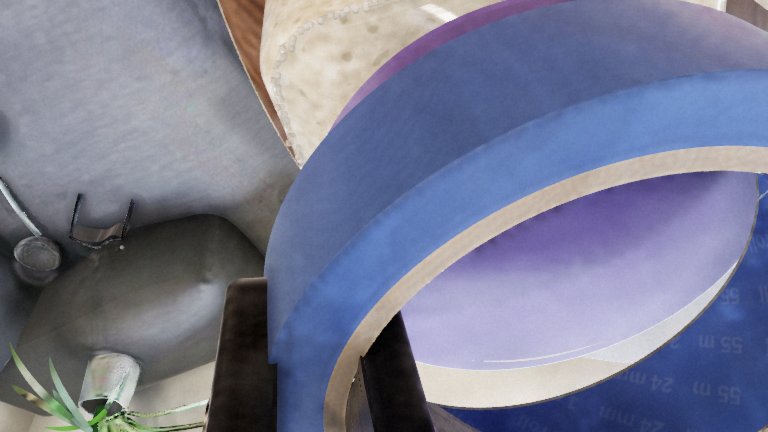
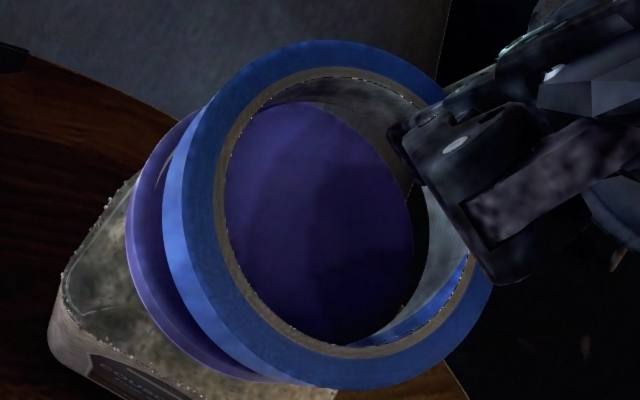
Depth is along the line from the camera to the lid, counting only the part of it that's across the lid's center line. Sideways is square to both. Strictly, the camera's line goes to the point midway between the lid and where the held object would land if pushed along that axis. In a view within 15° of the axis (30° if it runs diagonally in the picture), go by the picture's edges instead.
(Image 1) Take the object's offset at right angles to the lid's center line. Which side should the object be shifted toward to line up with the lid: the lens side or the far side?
the far side
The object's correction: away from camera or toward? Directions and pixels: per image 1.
Away from the camera.
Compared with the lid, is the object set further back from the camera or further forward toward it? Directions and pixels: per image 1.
Further forward
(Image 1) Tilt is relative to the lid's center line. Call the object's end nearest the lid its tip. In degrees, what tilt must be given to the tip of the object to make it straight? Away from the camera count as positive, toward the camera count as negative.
-4.8°
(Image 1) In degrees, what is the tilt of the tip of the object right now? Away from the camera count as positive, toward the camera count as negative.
+4.8°
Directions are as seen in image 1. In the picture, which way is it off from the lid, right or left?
left
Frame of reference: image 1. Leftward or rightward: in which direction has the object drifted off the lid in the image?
Leftward
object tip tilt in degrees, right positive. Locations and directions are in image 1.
-6.2
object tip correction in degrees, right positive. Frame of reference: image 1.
6.2
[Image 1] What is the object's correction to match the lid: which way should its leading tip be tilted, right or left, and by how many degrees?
Right, 6.2 degrees
